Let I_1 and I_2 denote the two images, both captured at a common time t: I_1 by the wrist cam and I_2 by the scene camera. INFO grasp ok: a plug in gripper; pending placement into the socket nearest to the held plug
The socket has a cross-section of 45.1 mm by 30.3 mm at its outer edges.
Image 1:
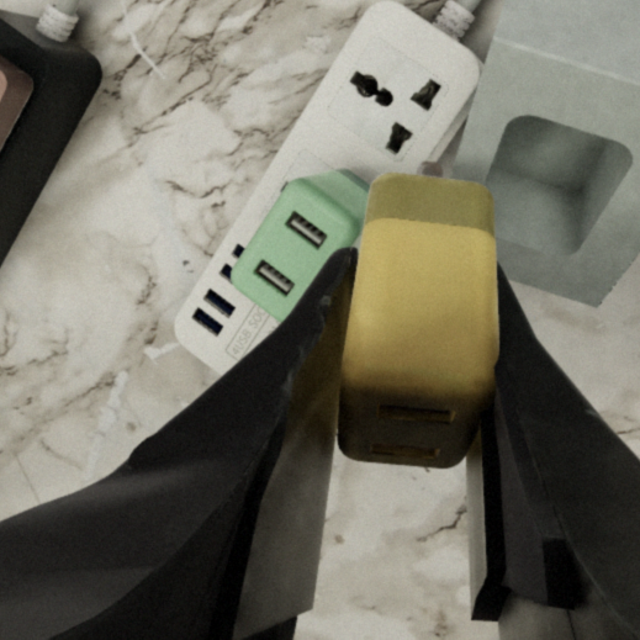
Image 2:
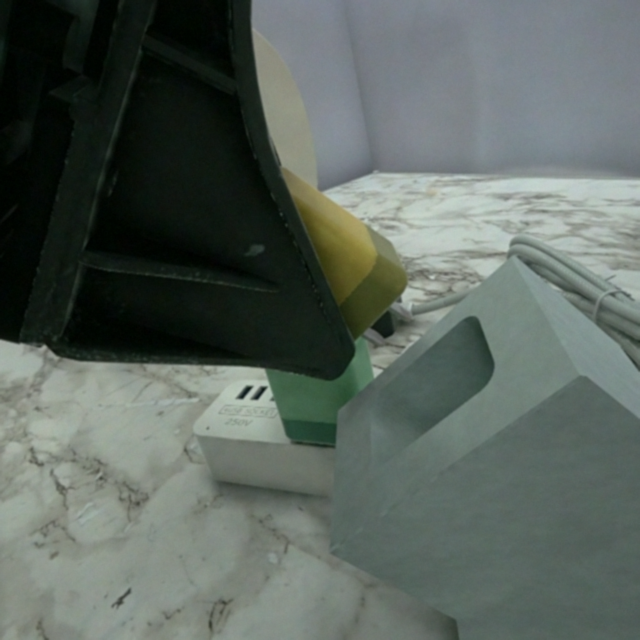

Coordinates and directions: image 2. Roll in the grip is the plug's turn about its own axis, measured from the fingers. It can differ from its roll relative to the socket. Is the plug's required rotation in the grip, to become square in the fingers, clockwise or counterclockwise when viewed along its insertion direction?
Counterclockwise

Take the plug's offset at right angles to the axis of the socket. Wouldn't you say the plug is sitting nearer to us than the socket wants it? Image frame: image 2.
No

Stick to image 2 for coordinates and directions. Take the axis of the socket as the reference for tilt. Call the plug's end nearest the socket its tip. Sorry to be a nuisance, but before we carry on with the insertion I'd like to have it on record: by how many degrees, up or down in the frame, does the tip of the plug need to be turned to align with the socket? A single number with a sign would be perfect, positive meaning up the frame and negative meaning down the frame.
-4.6°

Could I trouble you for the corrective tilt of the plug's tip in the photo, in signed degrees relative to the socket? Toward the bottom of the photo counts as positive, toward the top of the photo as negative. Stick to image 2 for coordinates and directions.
+4.6°

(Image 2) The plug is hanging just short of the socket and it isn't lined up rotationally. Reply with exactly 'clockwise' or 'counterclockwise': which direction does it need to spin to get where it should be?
clockwise

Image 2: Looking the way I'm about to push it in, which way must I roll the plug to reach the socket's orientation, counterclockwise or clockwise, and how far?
Clockwise, 2.8°.

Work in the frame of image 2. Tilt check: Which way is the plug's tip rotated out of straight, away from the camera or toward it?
The tip is rotated 10.9° away from the camera.

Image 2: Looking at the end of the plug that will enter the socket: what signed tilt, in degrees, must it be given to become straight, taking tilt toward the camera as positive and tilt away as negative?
10.9°

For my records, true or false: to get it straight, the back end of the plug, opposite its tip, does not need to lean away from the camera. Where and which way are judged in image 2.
False

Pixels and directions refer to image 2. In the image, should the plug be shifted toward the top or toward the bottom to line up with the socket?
Toward the bottom

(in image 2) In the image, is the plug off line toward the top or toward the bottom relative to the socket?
Toward the top

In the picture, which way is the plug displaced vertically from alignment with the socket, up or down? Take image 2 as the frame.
Up
